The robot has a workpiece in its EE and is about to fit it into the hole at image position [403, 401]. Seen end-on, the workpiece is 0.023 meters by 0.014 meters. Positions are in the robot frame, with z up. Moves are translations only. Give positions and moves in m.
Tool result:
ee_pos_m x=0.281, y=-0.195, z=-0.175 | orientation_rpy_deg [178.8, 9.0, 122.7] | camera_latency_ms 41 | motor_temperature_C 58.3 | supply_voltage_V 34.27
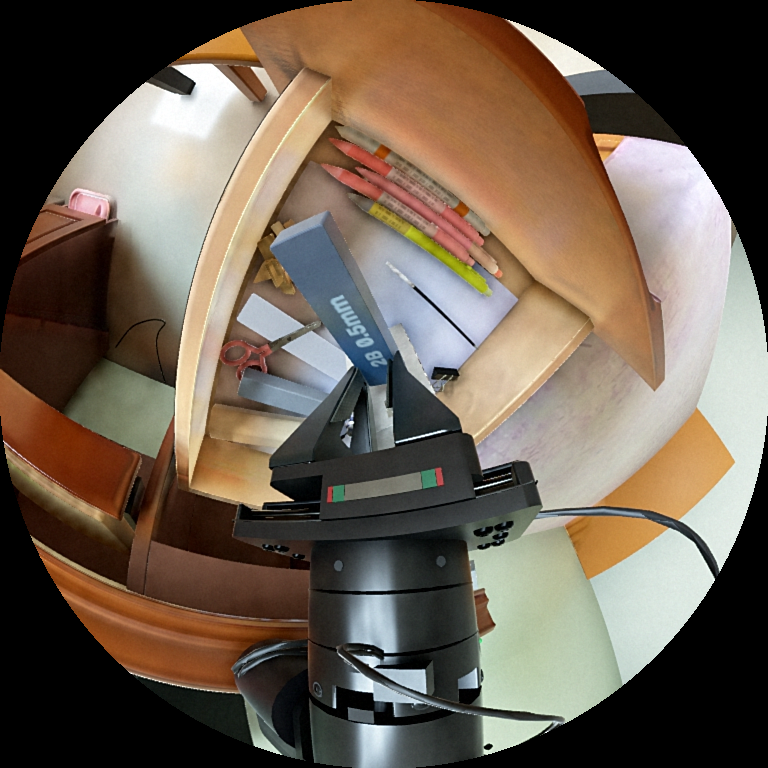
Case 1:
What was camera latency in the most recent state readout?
41 ms
